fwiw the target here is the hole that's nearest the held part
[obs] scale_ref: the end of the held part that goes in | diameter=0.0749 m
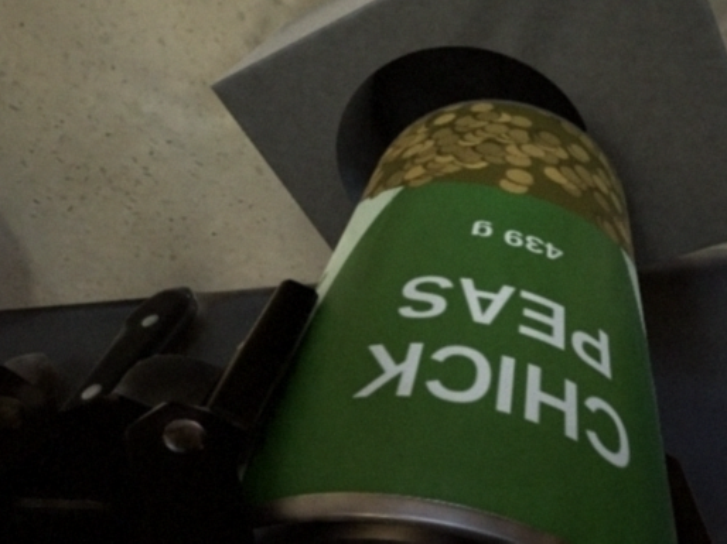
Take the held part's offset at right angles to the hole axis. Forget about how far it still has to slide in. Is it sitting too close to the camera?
No
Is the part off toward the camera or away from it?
away
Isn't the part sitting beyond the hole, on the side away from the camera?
Yes
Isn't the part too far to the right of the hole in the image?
Yes
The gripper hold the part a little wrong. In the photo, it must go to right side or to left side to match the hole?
Left side
